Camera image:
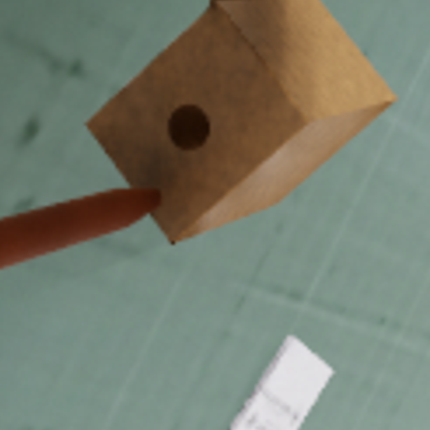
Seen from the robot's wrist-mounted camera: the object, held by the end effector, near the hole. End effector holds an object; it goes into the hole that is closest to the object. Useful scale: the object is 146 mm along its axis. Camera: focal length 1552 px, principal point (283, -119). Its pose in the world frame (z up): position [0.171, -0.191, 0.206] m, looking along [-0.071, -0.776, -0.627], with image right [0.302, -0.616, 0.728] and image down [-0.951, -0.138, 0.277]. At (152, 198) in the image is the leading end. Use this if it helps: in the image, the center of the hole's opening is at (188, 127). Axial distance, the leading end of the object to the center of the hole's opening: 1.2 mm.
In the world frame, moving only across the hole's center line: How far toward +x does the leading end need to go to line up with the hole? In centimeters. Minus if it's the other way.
1.32
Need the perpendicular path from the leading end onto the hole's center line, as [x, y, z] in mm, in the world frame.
[13.2, -0.5, 1.8]
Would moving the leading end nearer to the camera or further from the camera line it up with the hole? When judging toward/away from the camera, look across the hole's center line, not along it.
nearer
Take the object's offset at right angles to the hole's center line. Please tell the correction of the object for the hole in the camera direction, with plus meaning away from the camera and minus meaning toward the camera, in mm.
-9.1 mm
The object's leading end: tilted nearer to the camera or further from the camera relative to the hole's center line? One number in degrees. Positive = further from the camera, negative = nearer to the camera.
1
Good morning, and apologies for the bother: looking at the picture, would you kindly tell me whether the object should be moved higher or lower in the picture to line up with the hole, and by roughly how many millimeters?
Higher, by 9.7 mm
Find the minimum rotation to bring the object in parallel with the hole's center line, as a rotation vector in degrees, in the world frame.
[0, 0, 0]
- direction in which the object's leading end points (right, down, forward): [0.36, 0.05, 0.93]
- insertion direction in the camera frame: [0.37, 0.05, 0.93]
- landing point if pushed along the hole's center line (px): (156, 197)
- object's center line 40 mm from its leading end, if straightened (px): (27, 237)
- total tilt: 1 degree
